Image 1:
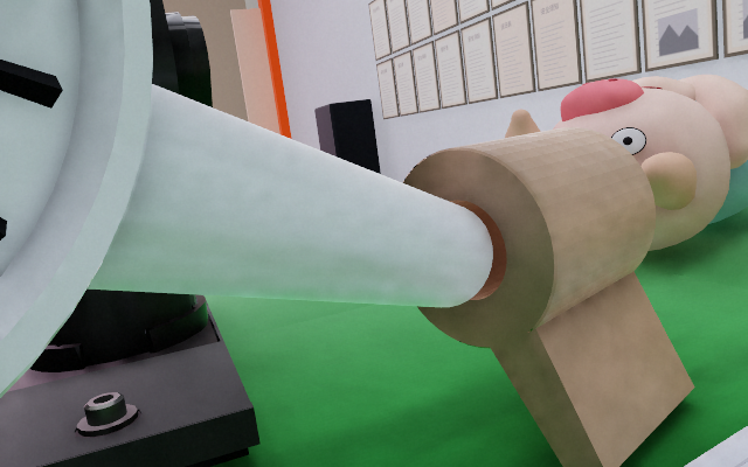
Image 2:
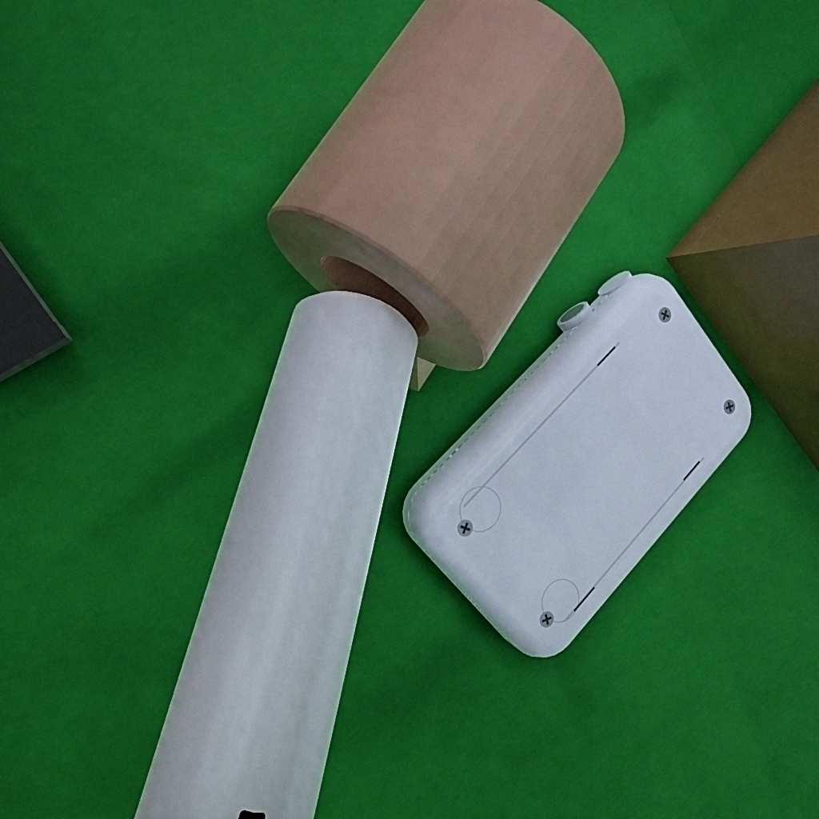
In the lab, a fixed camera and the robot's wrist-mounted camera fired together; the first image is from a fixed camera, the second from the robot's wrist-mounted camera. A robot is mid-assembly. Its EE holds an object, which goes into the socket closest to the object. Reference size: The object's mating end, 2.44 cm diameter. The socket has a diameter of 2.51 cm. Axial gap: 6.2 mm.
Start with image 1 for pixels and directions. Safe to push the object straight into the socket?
Not yet. Swing the object's back end 13.8 deg toward the bottom of the picture and 19.9 deg further from the camera, pivoting on its leading end. Then slide it straight in.
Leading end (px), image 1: (446, 255)
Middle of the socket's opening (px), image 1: (463, 250)
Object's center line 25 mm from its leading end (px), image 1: (392, 244)
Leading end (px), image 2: (357, 323)
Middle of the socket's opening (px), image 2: (374, 298)
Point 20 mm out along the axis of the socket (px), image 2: (317, 382)
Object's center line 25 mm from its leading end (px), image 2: (325, 442)
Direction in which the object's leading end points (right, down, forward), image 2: [0.20, -0.90, 0.40]
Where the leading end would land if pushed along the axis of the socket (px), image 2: (375, 298)
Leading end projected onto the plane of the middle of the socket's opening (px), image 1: (463, 249)
